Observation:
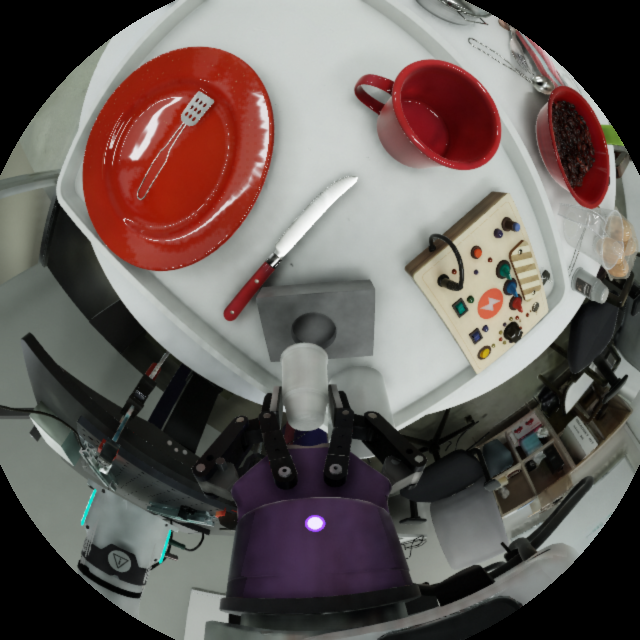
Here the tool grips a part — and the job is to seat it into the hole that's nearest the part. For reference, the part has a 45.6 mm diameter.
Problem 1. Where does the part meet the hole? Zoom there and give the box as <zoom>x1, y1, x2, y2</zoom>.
<zoom>220, 290, 400, 470</zoom>
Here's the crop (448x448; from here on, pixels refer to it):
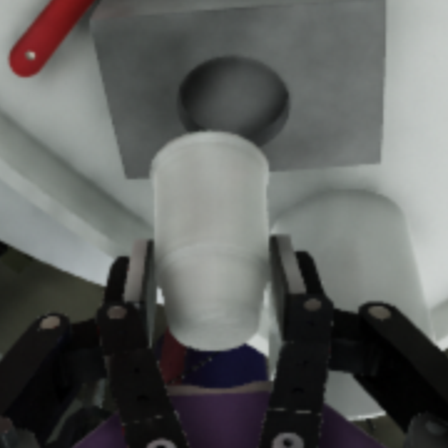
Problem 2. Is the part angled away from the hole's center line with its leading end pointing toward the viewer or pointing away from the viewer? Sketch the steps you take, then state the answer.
Leading end at x=209, y=173
50 mm back along its center line: x=213, y=282
If it were straight, that would be at x=201, y=269
The difference has a component of 14.4 px away from the viewer
At about 1.99 px/mm, that's 14.4 / 1.99 = 7.2 mm
Its back end leans asin(7.2 / 50) = 8° that way, so its leading end points toward the viewer
So: Toward
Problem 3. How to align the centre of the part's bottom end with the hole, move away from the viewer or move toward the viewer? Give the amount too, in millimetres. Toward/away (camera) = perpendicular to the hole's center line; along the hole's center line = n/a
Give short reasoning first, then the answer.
Leading end at x=209, y=173, hole at x=233, y=106
Gap along the axis ≈ 33.9 mm
Pushed straight in, it lands at x=214, y=123
Its miss has a component of 18.9 px away from the viewer
Scale that way ≈ 1.95 px/mm
Offset = 18.9 / 1.95 = 9.7 mm
So: 9.7 mm toward
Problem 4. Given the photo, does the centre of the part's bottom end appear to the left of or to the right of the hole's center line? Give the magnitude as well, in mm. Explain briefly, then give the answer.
Leading end at x=209, y=173, hole at x=233, y=106
Gap along the axis ≈ 33.9 mm
Pushed straight in, it lands at x=214, y=123
Its miss has a component of 17.4 px to the left
Scale that way ≈ 2.34 px/mm
Offset = 17.4 / 2.34 = 7.4 mm
So: 7.4 mm left
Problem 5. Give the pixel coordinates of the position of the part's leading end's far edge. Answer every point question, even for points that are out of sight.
x=207, y=210
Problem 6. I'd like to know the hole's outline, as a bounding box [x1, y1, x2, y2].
[176, 56, 290, 151]
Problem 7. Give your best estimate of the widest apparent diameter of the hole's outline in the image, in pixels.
114
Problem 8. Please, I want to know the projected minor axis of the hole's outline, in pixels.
95
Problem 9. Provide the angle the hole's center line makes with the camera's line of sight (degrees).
32
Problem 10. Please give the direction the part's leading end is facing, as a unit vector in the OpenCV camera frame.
[-0.06, -0.62, 0.79]
